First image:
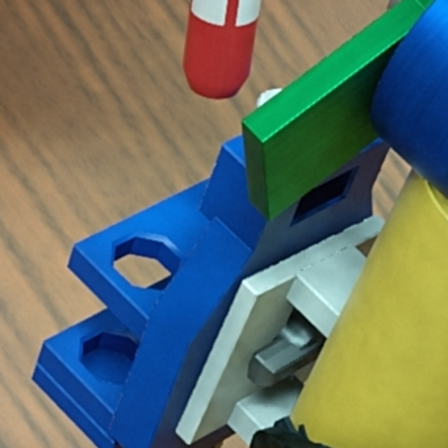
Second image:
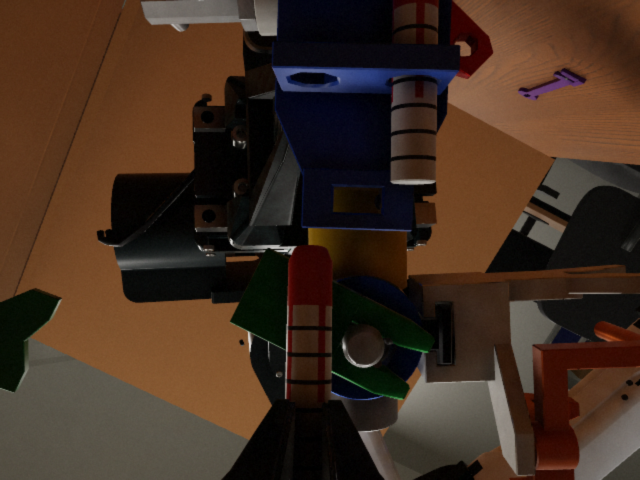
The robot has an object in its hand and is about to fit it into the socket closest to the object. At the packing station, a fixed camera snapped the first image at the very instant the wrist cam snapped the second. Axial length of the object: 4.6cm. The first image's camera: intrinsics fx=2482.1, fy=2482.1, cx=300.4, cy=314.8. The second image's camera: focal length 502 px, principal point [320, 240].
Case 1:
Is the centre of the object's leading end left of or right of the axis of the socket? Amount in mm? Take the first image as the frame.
Right, 0.1 mm

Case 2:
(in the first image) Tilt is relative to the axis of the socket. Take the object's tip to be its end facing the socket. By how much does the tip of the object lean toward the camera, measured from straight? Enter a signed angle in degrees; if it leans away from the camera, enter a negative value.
8°

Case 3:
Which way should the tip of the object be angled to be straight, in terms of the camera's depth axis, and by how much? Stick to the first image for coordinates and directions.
Away from the camera, 8°

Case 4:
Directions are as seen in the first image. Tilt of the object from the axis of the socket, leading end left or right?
Right

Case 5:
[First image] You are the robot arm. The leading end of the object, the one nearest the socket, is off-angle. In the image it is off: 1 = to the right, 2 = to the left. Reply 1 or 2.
1

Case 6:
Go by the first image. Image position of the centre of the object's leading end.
[213, 87]

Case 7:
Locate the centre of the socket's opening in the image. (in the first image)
[148, 260]

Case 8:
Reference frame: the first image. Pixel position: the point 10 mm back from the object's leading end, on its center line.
[222, 21]

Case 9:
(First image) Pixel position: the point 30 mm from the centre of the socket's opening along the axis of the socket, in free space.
[204, 108]

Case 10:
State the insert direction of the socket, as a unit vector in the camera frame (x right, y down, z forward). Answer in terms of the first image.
[-0.29, 0.66, 0.70]

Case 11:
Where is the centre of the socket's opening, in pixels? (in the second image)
[313, 79]

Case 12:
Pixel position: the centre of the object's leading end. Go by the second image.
[310, 247]

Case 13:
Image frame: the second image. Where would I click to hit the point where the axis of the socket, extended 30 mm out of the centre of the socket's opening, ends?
[310, 227]

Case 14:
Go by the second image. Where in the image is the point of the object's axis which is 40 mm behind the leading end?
[307, 454]

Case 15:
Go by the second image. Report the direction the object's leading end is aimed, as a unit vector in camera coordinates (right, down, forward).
[0.01, -0.98, 0.19]

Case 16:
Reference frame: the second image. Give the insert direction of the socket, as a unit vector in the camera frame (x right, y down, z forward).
[0.02, -1.00, -0.04]

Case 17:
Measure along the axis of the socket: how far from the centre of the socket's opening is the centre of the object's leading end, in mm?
34.1 mm

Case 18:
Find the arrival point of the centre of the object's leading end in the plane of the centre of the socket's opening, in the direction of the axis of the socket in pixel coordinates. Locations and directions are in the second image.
[313, 80]

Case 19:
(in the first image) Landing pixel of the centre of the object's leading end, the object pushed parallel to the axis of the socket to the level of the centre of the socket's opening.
[149, 261]
